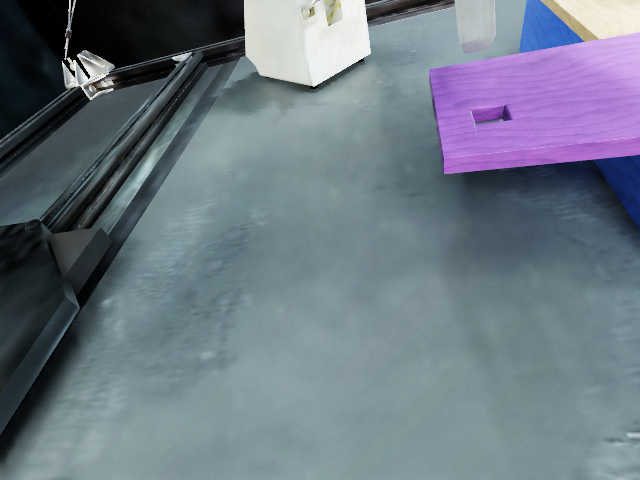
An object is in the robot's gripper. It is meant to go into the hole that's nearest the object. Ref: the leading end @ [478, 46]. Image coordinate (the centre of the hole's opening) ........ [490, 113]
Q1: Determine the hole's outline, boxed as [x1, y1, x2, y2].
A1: [470, 103, 512, 124]
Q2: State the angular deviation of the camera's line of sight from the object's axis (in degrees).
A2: 70
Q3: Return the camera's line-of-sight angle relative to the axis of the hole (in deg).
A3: 62
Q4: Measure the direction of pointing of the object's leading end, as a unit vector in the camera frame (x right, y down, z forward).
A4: [0.37, 0.68, 0.63]
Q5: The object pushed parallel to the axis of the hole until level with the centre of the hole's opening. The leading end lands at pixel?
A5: [473, 118]
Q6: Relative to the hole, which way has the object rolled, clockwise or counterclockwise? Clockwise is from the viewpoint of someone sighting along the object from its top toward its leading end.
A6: Clockwise
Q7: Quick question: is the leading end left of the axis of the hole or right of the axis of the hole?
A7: Left
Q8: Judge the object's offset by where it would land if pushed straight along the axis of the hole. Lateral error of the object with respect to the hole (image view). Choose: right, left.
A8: Left
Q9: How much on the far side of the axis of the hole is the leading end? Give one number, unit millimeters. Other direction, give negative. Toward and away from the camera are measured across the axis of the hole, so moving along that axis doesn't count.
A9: -2.7
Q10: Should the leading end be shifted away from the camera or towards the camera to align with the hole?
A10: Away
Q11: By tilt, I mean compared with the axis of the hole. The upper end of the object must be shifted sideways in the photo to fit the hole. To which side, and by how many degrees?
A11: Right, 9°
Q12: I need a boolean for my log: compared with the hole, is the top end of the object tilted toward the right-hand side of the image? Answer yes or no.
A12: no
